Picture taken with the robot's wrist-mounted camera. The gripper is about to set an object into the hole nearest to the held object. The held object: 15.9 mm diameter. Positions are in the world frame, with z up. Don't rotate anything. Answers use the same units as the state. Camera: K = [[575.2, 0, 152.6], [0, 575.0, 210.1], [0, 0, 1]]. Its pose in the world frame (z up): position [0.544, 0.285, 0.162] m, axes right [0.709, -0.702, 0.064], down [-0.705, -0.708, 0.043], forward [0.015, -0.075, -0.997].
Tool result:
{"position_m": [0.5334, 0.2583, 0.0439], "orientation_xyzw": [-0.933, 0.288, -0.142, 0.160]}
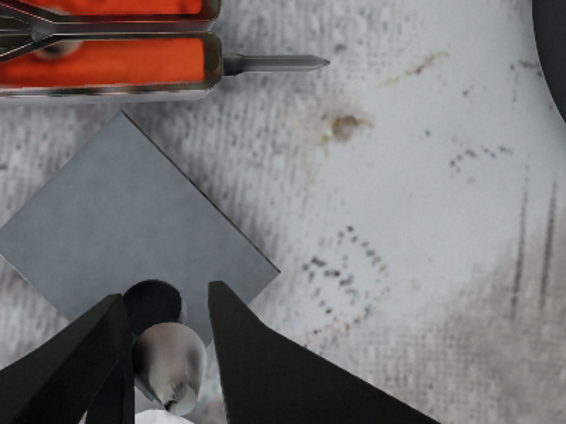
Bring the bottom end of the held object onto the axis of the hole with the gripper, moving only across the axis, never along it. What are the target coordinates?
[0.5345, 0.2617, 0.0439]
